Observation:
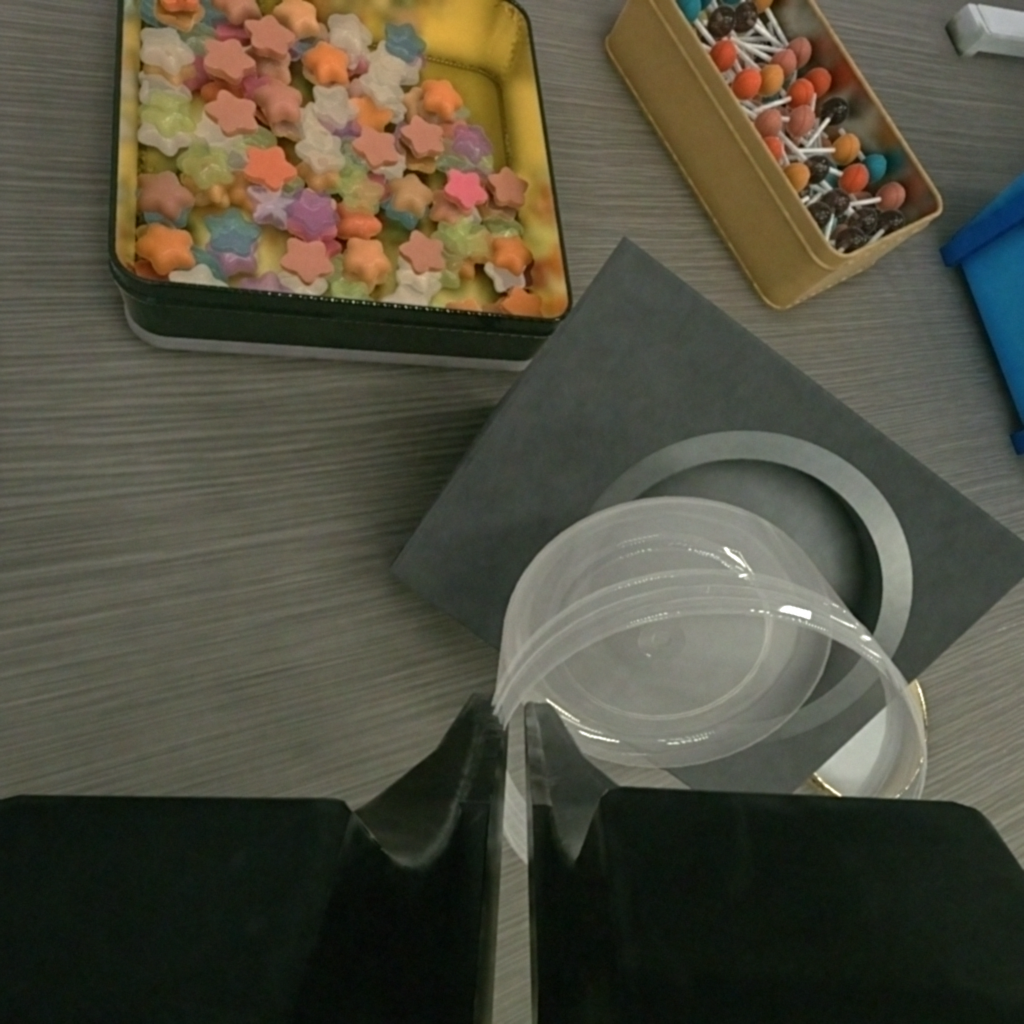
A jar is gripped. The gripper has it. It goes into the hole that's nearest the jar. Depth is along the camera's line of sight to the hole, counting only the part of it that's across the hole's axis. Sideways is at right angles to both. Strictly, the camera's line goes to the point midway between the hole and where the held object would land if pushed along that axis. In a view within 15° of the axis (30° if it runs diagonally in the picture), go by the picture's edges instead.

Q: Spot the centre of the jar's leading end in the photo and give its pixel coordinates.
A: (659, 630)

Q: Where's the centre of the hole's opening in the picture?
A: (731, 598)

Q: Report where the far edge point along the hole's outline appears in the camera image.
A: (775, 718)

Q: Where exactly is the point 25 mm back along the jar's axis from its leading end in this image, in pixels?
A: (676, 694)

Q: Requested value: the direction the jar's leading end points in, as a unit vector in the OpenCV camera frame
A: [0.06, -0.42, 0.91]

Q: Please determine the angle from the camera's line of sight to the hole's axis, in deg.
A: 25°

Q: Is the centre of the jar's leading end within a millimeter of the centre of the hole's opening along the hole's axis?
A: no

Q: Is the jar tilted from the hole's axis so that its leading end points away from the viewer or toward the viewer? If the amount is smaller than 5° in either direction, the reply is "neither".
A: toward

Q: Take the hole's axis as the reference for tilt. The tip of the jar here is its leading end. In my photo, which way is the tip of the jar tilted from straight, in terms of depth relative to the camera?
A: Toward the camera
